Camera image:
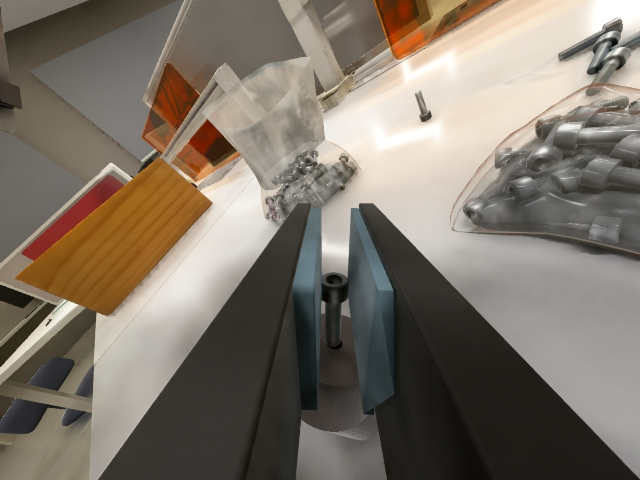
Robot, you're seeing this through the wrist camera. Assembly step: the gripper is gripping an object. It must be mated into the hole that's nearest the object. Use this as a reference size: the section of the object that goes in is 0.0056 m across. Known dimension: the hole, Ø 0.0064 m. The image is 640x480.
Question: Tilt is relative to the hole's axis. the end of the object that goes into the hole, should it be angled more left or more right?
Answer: left
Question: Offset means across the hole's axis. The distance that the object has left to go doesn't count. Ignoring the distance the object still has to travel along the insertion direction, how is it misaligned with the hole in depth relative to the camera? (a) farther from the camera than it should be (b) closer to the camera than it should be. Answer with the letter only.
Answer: b
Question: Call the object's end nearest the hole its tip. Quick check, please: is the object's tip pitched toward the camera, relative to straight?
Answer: No
